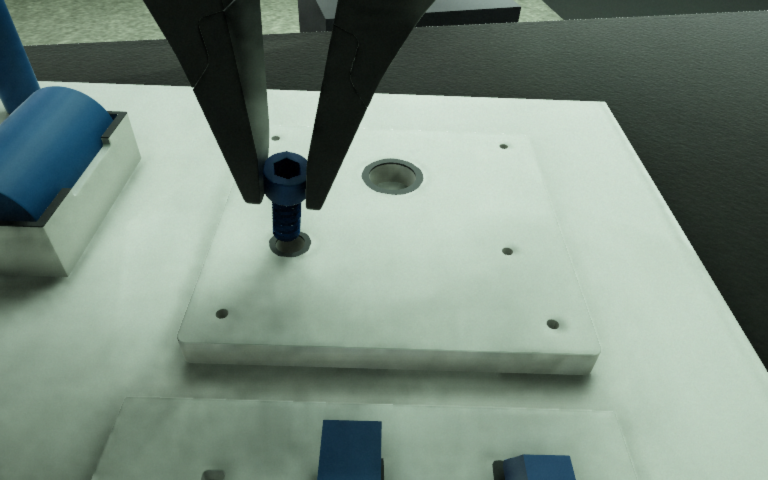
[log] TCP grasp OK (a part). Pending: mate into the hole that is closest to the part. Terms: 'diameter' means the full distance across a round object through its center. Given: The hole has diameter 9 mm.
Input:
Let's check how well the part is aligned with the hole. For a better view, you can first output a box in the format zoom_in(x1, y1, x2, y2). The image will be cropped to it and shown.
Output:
zoom_in(230, 130, 390, 290)
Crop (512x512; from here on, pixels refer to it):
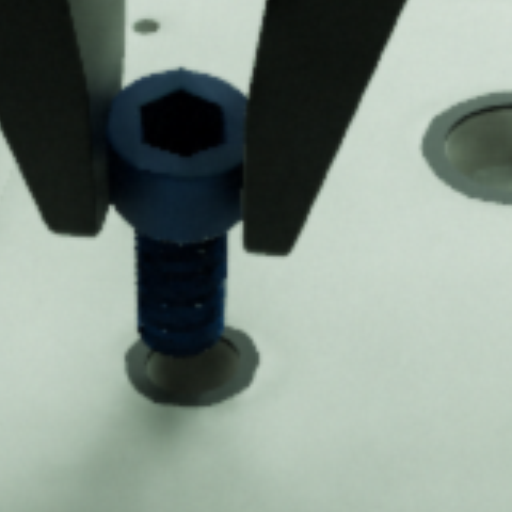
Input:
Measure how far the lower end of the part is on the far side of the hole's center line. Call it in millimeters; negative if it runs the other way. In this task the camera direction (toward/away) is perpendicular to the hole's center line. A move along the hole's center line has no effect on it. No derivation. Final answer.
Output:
-1
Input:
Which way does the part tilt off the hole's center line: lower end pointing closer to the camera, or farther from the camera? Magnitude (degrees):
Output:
Farther, 13 deg
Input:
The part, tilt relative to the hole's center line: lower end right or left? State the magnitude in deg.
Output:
Left, 4 deg
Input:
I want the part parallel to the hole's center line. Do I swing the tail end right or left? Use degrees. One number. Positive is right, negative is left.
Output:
-4
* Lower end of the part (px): (180, 326)
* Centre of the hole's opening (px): (192, 362)
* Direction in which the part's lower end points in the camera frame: [-0.15, 0.58, 0.80]
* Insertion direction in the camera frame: [-0.03, 0.75, 0.67]
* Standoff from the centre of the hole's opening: 5 mm
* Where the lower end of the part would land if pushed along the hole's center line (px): (185, 367)
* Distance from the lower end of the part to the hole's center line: 1 mm
